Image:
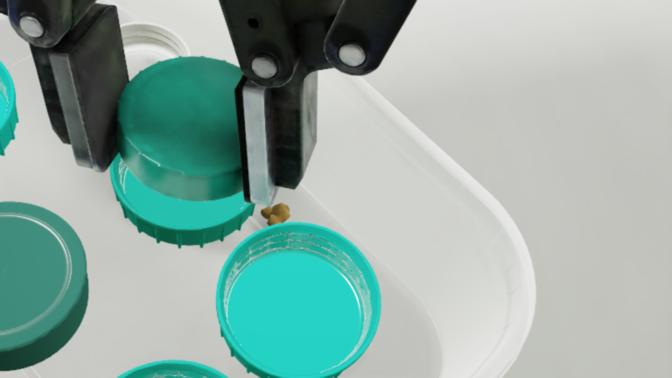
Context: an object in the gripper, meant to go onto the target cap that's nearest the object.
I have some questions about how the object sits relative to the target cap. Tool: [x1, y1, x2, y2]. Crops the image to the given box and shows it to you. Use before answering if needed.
[70, 20, 340, 290]
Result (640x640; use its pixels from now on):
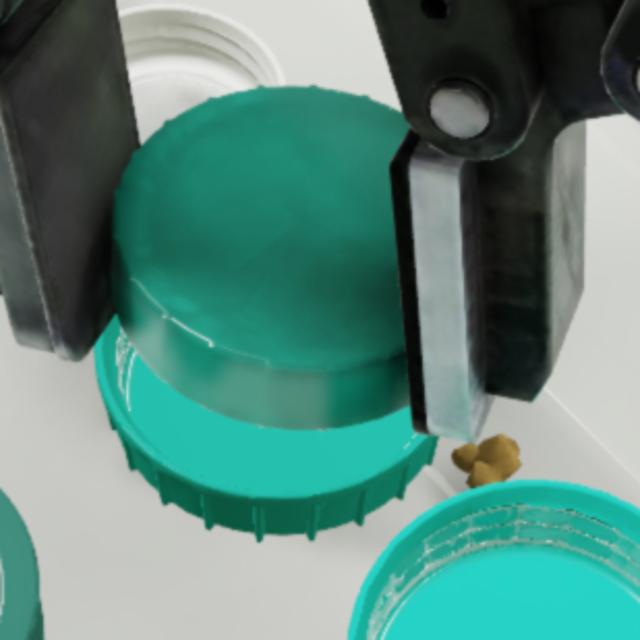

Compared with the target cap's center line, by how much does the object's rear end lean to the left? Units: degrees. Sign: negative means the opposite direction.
-1.4

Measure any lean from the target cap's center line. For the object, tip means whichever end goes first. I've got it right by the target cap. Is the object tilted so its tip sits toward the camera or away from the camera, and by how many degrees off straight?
Tip toward the camera, 4.6°

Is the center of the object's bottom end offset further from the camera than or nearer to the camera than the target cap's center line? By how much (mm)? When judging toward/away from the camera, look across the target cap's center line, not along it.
6 mm further

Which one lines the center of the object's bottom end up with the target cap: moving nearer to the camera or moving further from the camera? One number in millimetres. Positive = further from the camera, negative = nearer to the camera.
-6

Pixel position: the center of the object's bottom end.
(301, 279)

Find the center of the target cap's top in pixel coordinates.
(283, 340)

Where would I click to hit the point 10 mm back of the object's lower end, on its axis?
(306, 219)

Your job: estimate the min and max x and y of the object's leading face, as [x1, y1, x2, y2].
[111, 142, 483, 431]

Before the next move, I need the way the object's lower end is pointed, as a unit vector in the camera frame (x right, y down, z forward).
[-0.19, 0.59, 0.79]

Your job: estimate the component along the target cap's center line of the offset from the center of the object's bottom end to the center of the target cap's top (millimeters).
3

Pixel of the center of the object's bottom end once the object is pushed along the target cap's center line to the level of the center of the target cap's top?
(301, 296)

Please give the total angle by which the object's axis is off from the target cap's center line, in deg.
4.8
